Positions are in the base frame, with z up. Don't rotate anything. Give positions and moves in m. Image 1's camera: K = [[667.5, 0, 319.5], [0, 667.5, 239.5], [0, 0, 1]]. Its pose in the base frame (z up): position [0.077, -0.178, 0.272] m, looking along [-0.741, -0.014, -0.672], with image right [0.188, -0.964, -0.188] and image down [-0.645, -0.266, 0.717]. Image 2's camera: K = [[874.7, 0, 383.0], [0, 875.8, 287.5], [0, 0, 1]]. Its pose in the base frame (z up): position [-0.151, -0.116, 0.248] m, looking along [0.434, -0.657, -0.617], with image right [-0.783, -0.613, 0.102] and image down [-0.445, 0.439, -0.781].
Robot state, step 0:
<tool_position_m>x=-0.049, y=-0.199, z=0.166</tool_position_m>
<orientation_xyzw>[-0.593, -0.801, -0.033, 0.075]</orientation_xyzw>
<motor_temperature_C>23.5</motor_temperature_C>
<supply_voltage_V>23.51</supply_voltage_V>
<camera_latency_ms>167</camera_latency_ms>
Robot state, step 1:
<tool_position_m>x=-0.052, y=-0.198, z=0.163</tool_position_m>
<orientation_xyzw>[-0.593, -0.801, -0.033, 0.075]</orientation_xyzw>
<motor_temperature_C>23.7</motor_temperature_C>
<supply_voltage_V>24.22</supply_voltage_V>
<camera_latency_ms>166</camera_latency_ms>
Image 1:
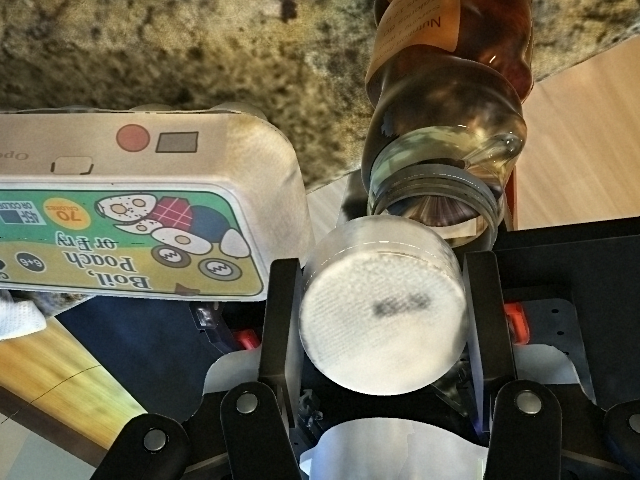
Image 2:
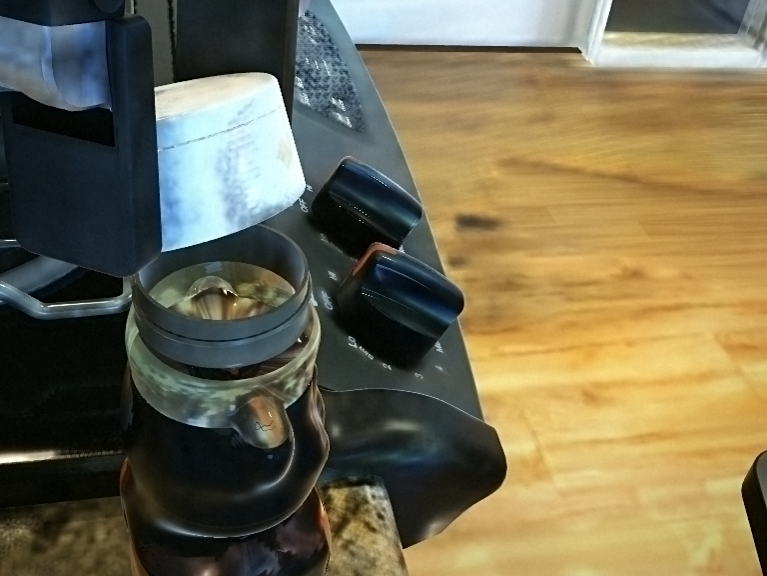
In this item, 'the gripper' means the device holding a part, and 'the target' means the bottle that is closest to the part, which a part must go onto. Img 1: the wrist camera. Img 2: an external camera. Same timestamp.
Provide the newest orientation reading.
[-0.593, -0.801, -0.033, 0.075]

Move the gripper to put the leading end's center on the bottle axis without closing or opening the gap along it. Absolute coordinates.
x=-0.049, y=-0.209, z=0.163

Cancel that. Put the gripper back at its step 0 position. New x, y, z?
x=-0.049, y=-0.199, z=0.166
